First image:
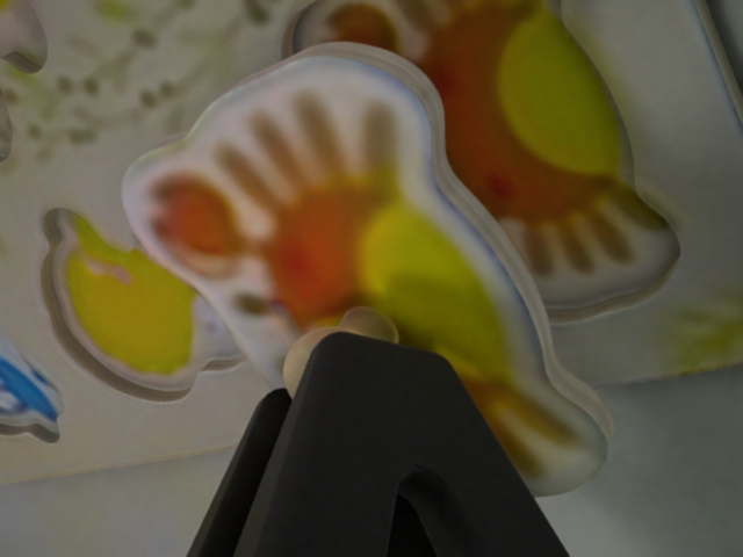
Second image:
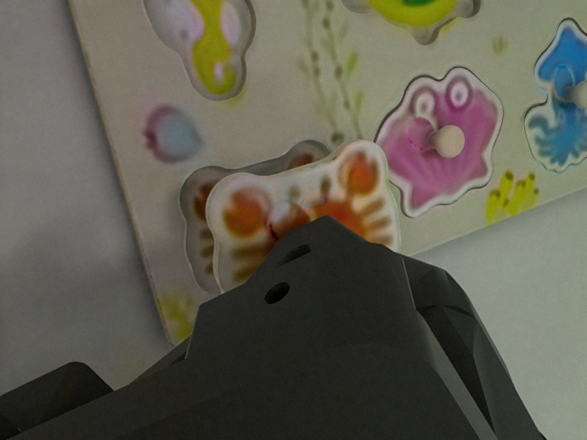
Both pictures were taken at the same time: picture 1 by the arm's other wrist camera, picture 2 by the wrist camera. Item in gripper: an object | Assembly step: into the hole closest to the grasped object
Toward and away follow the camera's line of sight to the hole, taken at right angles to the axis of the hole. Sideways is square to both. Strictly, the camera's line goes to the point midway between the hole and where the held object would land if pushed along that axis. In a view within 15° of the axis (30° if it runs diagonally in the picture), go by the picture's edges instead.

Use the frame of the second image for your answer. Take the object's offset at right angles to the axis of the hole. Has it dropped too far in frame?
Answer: No

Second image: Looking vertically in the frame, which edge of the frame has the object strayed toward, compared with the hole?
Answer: The top edge

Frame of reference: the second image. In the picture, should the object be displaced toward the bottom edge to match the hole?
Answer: Yes

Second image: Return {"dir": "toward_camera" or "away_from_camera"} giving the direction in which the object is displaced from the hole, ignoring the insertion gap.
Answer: {"dir": "toward_camera"}

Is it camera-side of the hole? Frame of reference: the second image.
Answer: Yes.

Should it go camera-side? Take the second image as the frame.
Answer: No.
